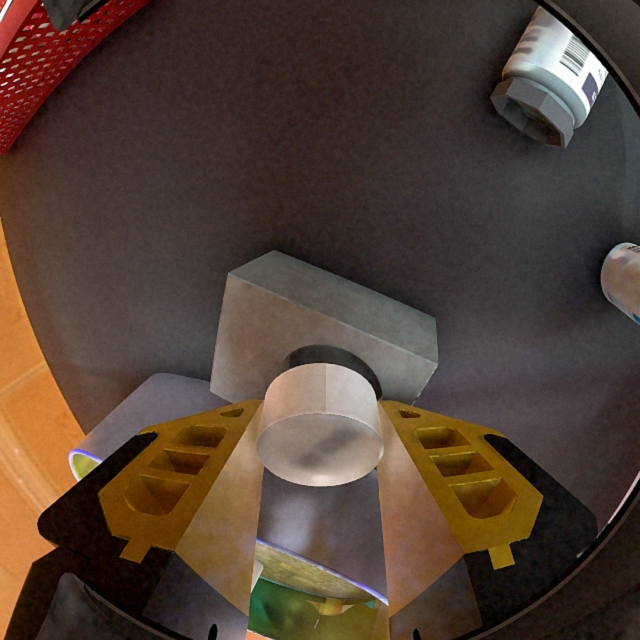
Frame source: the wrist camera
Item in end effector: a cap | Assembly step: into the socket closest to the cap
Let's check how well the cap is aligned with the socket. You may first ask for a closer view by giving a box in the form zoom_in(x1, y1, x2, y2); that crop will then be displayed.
zoom_in(250, 260, 460, 470)
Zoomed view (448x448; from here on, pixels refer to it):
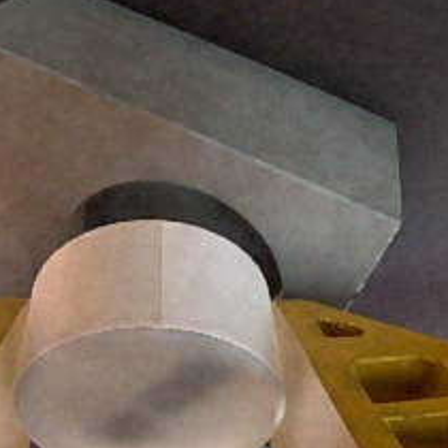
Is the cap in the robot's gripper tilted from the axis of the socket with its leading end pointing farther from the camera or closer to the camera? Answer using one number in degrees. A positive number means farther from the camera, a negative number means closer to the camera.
-1
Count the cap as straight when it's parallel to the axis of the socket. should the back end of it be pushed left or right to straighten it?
left
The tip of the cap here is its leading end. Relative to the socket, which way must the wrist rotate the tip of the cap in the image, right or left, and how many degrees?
Right, 18 degrees
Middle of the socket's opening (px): (165, 284)
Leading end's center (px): (150, 310)
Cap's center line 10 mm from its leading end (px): (149, 362)
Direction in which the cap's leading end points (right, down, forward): [0.01, -0.51, 0.86]
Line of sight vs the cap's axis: 46 degrees
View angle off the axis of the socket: 40 degrees
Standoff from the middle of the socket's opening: 7.2 mm
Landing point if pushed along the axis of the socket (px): (164, 281)
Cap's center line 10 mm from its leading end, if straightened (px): (129, 354)
